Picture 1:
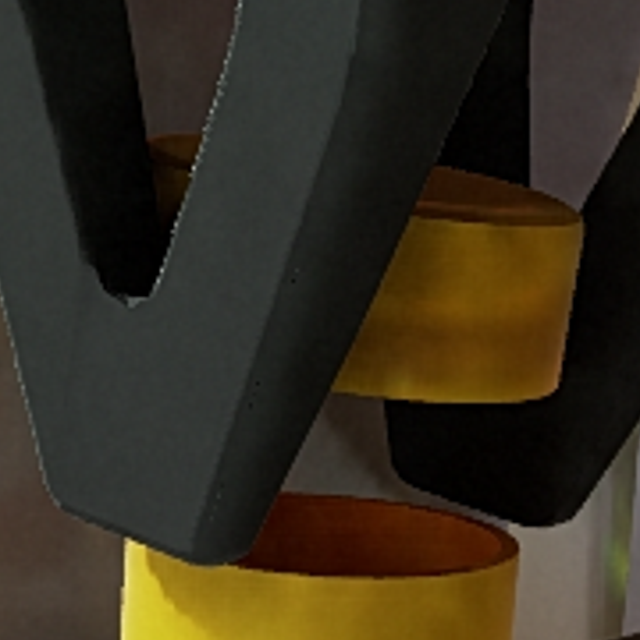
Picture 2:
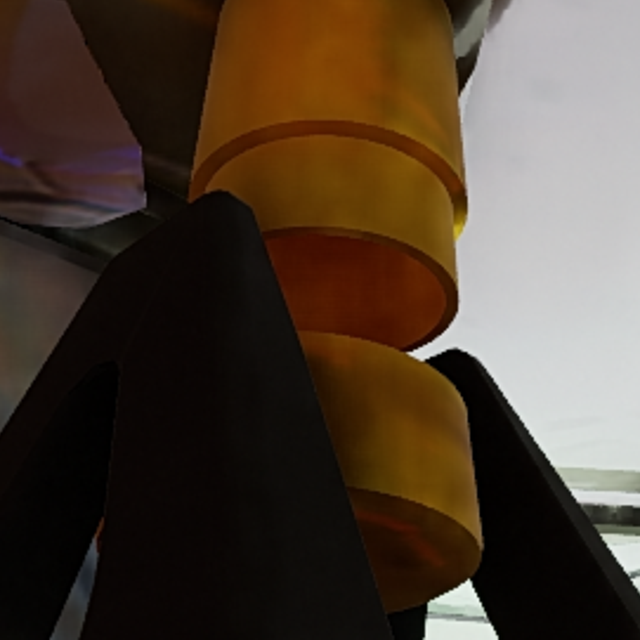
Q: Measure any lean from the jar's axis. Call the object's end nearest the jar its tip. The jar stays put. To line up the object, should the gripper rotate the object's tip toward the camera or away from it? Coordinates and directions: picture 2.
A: Rotate the tip 5° toward the camera.
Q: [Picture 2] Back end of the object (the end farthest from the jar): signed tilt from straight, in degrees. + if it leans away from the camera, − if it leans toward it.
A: -5°
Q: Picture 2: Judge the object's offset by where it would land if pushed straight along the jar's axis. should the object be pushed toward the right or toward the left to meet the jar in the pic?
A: toward the right
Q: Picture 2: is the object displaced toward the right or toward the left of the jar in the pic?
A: toward the left
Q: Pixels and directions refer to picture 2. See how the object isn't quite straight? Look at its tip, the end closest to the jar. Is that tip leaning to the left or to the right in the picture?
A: Left
